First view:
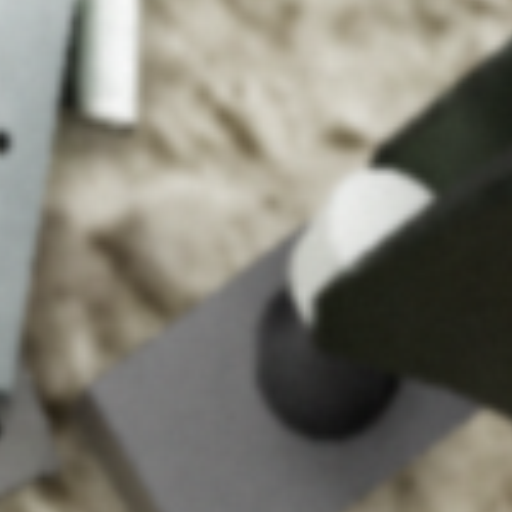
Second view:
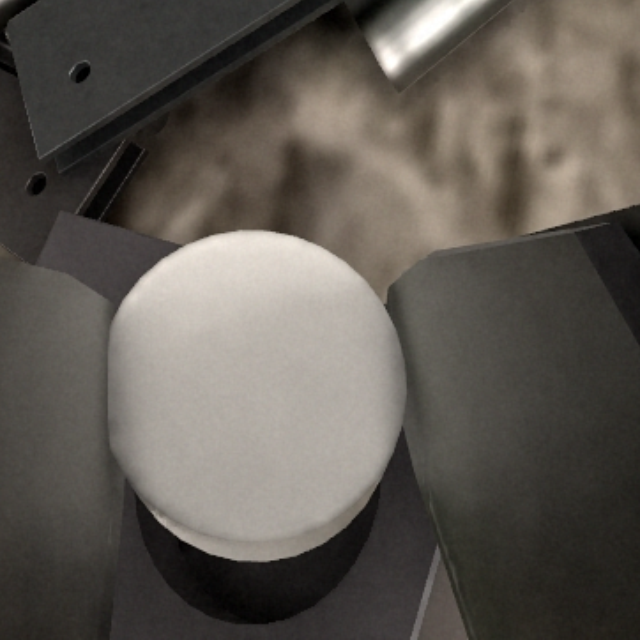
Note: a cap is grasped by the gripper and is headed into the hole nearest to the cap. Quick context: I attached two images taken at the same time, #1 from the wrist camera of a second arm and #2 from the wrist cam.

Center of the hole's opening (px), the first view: (329, 355)
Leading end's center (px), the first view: (355, 295)
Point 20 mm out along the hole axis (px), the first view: (365, 324)
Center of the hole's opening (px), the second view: (251, 467)
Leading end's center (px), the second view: (253, 410)
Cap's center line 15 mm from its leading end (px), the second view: (251, 370)
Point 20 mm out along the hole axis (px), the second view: (167, 435)
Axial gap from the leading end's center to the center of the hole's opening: 12.4 mm
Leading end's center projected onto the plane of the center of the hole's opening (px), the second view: (299, 432)
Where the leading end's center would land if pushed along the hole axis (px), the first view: (333, 316)
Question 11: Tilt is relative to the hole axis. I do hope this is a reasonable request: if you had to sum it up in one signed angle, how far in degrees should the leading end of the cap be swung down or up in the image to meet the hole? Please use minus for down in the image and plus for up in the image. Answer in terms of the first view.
+21°
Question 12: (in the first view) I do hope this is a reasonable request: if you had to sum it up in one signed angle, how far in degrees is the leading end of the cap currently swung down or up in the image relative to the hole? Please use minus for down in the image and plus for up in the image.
-21°
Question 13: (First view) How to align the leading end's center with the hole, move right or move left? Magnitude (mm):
Left, 0.3 mm
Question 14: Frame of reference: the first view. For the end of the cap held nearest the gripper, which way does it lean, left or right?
right
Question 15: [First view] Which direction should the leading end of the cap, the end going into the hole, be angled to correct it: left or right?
right
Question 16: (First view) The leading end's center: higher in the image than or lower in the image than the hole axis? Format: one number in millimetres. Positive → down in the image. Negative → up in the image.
-7.3
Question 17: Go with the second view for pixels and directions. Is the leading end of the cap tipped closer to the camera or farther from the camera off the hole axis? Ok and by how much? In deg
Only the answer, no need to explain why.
Farther, 22 degrees
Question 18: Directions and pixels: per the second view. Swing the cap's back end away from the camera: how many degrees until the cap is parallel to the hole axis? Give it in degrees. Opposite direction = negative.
22
